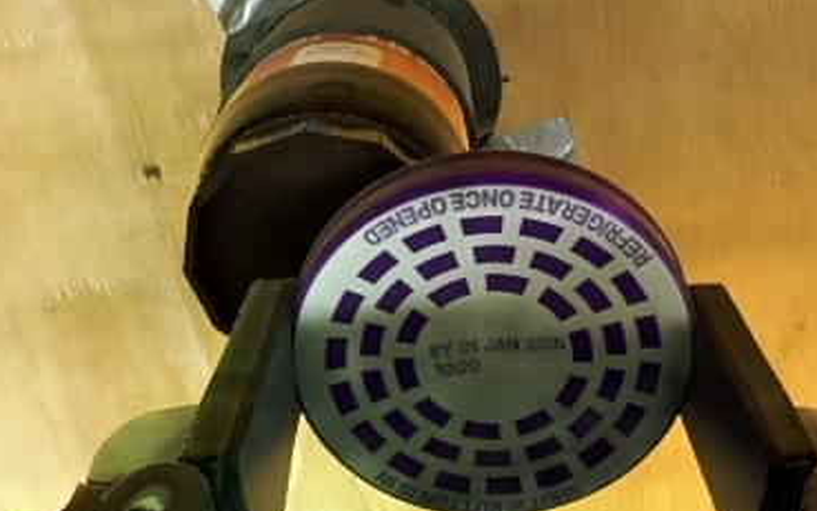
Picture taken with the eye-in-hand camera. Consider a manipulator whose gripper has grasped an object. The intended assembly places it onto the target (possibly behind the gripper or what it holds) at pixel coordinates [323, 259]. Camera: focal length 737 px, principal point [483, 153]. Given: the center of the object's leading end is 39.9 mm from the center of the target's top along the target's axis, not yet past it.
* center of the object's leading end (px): [492, 331]
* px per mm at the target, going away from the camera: 4.0
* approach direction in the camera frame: [-0.09, -0.36, 0.93]
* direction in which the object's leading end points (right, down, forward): [-0.02, -0.37, 0.93]
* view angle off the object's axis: 35 deg
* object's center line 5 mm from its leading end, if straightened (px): [495, 349]
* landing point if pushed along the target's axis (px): [473, 224]
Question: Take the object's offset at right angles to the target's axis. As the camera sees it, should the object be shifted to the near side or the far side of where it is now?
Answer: the far side
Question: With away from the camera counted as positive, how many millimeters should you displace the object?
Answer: 9.1 mm
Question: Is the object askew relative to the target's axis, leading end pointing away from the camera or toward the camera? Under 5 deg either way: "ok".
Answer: ok
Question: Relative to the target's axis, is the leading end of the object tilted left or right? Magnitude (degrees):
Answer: 4 deg right
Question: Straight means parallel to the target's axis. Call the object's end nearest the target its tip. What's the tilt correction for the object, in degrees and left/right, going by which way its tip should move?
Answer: 4° left
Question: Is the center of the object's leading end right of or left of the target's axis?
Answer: right
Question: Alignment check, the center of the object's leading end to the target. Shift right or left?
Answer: left
